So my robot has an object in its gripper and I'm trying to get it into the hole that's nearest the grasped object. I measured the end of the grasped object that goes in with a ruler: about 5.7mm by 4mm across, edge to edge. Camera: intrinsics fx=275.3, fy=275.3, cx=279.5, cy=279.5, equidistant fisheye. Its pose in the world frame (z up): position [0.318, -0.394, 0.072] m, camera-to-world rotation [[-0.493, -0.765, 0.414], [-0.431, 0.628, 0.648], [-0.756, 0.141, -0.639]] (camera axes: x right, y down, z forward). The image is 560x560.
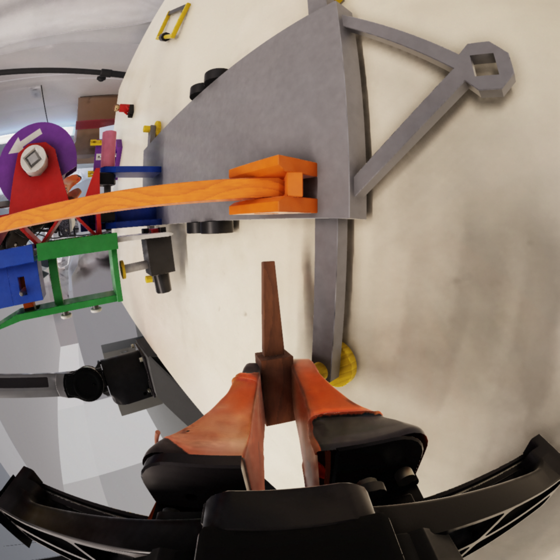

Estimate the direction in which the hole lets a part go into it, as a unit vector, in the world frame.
[0.67, -0.74, 0.02]
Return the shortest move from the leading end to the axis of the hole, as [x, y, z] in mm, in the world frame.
[-0.1, -0.1, 0.3]
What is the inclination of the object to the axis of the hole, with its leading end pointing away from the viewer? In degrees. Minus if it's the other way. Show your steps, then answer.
Leading end at [267, 261]
50 mm back along its center line: [274, 375]
If it were straight, that would be at [272, 367]
The difference has a component of 9.4 px toward the viewer
At about 1.12 px/mm, that's 9.4 / 1.12 = 8.4 mm
Its rear end leans asin(8.4 / 50) = 10° that way, so its leading end points away from the viewer
Answer: 10
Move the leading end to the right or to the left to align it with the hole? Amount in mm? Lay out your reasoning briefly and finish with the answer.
Leading end at [267, 261], hole at [265, 213]
Gap along the axis ≈ 19.9 mm
Pushed straight in, it lands at [266, 213]
Its miss has a component of 0.5 px to the right
Scale that way ≈ 2.45 px/mm
Offset = 0.5 / 2.45 = 0.2 mm
Answer: 0.2 mm left
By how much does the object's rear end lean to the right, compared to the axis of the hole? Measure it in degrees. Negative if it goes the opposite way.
1
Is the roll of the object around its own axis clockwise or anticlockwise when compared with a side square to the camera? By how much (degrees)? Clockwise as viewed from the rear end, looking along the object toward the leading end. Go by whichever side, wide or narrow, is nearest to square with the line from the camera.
Unclear from this view: somewhere between 29° clockwise and 6° anticlockwise. A closer look or another angle would help.
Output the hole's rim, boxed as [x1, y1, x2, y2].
[254, 212, 277, 213]
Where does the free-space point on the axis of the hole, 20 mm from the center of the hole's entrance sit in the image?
[267, 261]
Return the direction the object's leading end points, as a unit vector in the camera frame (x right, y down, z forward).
[-0.05, -1.00, -0.04]
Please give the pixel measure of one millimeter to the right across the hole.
2.5
